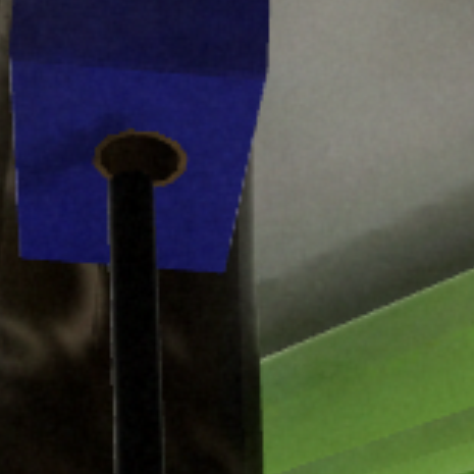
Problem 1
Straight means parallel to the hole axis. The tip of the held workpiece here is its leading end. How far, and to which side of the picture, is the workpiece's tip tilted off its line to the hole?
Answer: 4° to the left
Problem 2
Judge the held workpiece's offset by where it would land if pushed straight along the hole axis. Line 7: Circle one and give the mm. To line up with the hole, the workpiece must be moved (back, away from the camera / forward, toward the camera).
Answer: Back, away from the camera, 6 mm
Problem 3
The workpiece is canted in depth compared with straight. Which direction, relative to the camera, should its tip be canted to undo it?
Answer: Toward the camera
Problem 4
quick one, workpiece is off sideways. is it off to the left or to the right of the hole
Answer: to the left
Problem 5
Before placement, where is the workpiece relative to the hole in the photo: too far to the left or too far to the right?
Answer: It's too far to the left.
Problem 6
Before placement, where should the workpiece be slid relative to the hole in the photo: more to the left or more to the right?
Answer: It should be slid more to the right.
